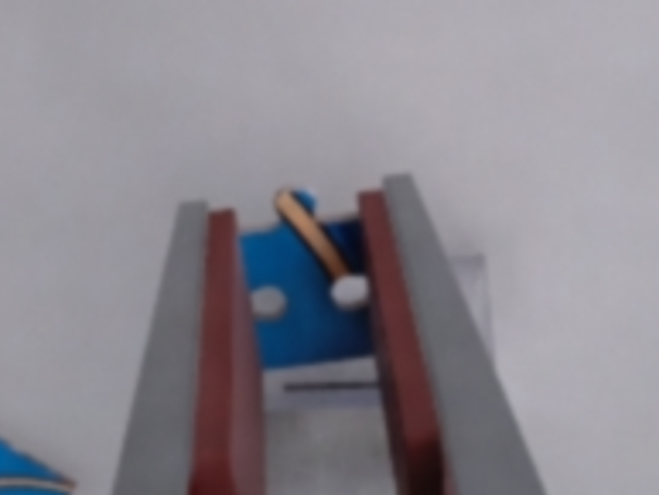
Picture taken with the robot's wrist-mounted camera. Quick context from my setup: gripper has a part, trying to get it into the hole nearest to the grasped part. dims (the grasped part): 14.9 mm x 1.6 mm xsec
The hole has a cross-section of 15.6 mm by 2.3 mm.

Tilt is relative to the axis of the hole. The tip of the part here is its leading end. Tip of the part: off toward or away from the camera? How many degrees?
Away, 19.6°

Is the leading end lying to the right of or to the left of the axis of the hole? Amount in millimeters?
Left, 2 mm

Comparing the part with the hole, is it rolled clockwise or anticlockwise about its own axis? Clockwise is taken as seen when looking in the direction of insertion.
Anticlockwise

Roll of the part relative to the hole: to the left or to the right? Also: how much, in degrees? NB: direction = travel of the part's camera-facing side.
Right, 14.7 degrees
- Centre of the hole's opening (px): (340, 385)
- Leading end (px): (318, 360)
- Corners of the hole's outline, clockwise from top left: (282, 384), (404, 379), (401, 387), (277, 391)
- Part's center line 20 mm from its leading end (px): (298, 224)
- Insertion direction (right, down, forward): [0.15, 0.98, 0.14]
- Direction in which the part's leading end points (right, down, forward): [0.15, 0.88, 0.46]
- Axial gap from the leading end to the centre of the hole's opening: 4 mm
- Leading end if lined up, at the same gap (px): (337, 357)
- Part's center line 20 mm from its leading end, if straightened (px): (296, 202)
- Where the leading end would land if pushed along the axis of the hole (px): (322, 388)
